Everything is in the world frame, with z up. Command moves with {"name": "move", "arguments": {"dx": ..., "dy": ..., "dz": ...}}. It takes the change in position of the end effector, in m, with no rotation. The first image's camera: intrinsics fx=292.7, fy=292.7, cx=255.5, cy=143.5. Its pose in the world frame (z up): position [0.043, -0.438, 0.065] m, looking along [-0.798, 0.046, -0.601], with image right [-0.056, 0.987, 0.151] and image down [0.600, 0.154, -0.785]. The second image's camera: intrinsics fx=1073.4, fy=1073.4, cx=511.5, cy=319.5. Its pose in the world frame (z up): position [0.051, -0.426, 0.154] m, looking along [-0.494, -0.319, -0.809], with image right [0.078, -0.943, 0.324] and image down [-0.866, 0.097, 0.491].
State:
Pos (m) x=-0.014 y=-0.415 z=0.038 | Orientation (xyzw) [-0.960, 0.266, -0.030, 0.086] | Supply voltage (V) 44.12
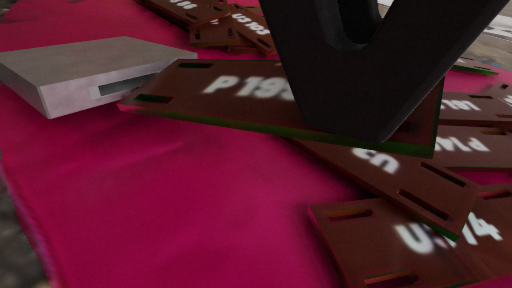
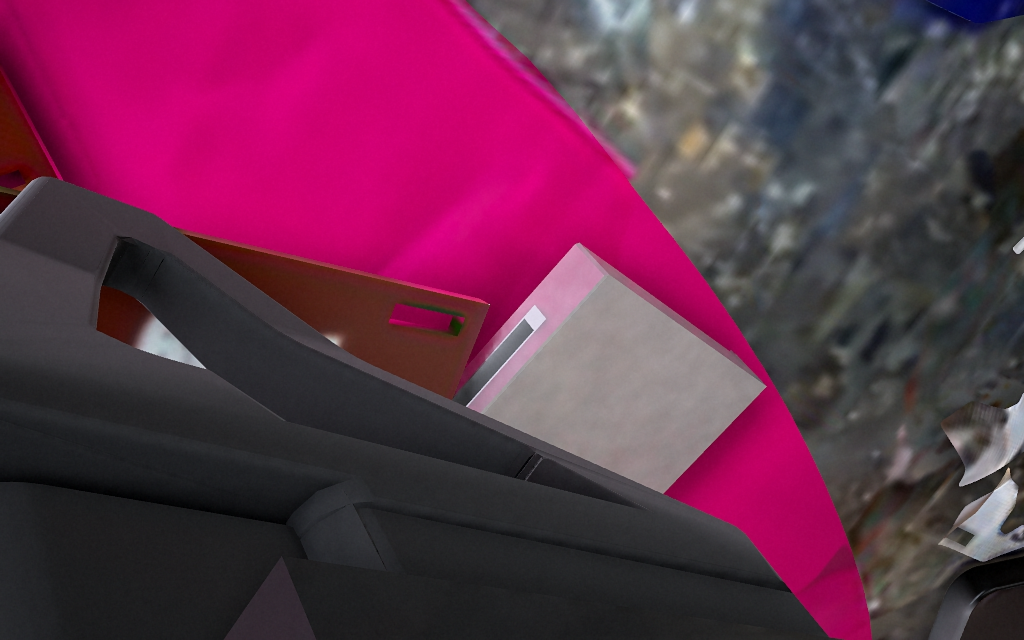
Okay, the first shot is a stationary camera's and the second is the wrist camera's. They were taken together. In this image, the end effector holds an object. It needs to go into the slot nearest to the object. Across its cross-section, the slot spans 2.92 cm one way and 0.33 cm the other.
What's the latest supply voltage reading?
44.12 V
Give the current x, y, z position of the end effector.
x=-0.014 y=-0.415 z=0.038
